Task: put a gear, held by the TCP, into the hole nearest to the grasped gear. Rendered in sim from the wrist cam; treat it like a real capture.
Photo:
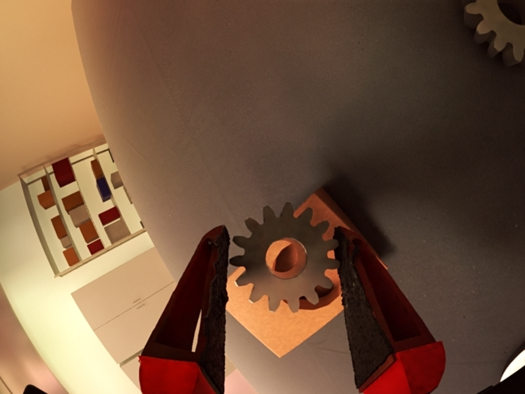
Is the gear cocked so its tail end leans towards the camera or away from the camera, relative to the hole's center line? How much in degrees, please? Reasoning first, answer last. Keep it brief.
Leading end at (281, 256)
20 mm back along its center line: (285, 257)
If it were straight, that would be at (276, 268)
The difference has a component of 11.3 px towards the camera
At about 2.43 px/mm, that's 11.3 / 2.43 = 4.7 mm
Its tail end leans asin(4.7 / 20) = 14° that way, so its leading end points away from the camera
Answer: 14 deg towards
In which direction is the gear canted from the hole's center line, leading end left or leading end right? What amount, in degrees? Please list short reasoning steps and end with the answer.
Leading end at (281, 256)
20 mm back along its center line: (285, 257)
If it were straight, that would be at (276, 268)
The difference has a component of 7.1 px right
At about 2.55 px/mm, that's 7.1 / 2.55 = 2.8 mm
Its tail end leans asin(2.8 / 20) = 8° that way, so its leading end points left
Answer: 8 deg left
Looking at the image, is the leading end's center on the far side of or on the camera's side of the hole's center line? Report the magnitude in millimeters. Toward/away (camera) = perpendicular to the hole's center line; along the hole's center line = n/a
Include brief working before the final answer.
Leading end at (281, 256), hole at (309, 276)
Gap along the axis ≈ 21.7 mm
Pushed straight in, it lands at (286, 247)
Its miss has a component of 24.4 px towards the camera
Scale that way ≈ 1.72 px/mm
Offset = 24.4 / 1.72 = 14.2 mm
Answer: 14.2 mm to the camera's side
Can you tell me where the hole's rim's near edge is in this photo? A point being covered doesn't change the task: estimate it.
(316, 239)
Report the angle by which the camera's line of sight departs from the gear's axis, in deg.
4
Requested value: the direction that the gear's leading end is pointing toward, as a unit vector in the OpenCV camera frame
[0.01, 0.21, 0.98]
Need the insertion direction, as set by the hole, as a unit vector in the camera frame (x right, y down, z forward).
[0.19, 0.00, 0.98]
